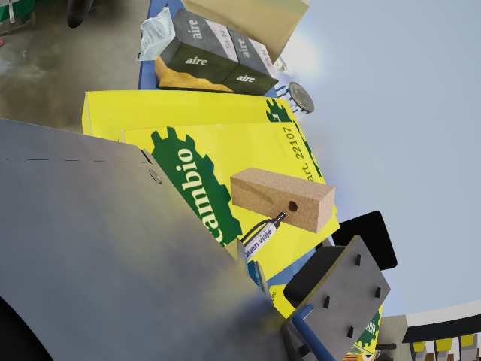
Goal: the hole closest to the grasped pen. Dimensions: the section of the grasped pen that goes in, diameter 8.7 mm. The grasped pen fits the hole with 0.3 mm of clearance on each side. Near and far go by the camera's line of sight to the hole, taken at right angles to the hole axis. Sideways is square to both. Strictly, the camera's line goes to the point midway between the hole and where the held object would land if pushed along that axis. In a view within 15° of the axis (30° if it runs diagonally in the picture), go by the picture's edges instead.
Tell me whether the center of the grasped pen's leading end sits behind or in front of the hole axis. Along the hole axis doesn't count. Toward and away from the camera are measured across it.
behind
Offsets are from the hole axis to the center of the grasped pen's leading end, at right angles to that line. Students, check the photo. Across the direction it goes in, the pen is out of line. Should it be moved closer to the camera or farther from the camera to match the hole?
Closer
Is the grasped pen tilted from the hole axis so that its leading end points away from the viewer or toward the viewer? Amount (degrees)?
16° toward
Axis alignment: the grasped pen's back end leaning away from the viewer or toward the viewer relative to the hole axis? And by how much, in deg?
16° away
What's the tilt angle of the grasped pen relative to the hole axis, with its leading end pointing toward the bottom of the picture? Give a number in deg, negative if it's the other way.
-7
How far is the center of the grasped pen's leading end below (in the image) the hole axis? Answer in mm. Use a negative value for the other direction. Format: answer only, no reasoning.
0.6
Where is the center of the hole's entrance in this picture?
[292, 206]
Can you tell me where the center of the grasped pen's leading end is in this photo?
[283, 214]
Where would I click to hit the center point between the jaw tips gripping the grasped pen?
[236, 262]
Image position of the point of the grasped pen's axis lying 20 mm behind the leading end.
[267, 231]
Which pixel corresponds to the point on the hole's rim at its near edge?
[296, 203]
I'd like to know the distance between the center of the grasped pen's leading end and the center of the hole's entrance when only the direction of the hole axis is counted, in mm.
5.5
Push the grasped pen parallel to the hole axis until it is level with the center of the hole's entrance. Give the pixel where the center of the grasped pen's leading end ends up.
[287, 211]
